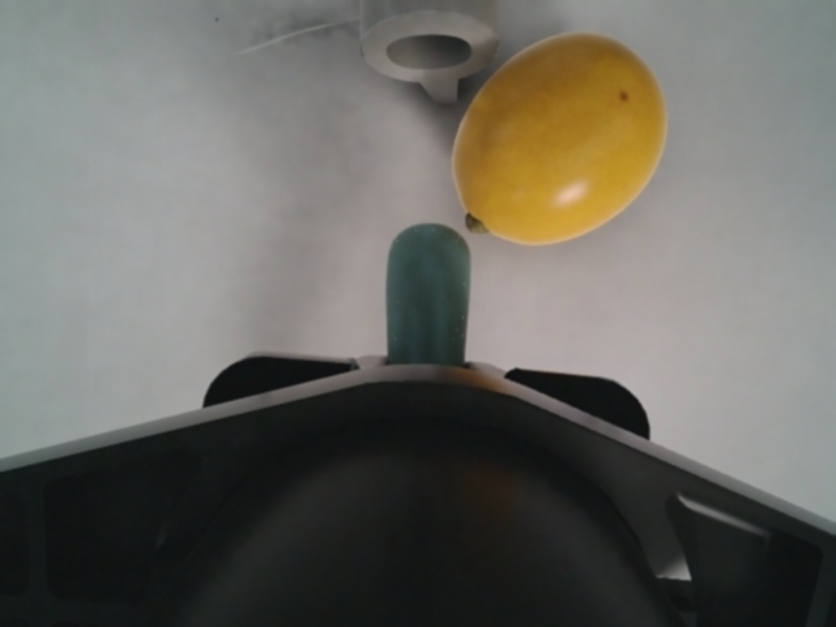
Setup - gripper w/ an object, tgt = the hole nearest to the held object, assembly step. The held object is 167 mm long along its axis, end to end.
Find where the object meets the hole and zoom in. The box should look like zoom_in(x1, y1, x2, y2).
zoom_in(210, 0, 660, 450)
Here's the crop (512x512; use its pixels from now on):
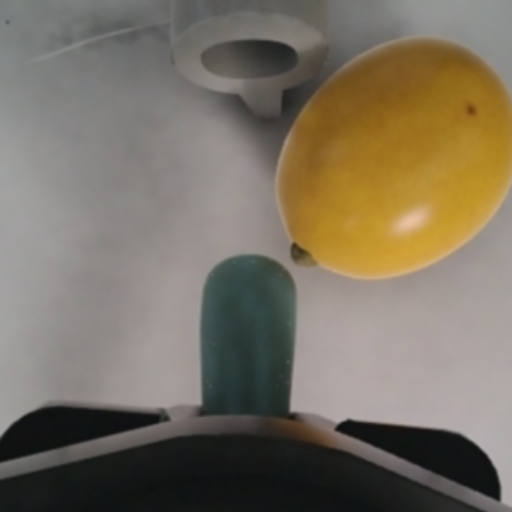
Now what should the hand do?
Tilt the object's back end 4 deg right and 4 deg to the far side, pivoting on its leading end. Shift the object 0.7 mm left and 4.8 mm to the far side. Then guide it straight in.
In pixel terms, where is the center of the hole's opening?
(249, 60)
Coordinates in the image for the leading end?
(252, 255)
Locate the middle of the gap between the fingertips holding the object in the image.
(244, 449)
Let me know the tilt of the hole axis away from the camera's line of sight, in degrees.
64 deg
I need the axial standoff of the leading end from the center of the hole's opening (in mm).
51.5 mm
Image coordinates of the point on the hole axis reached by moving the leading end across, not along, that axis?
(249, 258)
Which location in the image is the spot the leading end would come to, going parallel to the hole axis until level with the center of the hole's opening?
(252, 50)
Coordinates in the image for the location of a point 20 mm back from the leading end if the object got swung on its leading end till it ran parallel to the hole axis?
(252, 333)
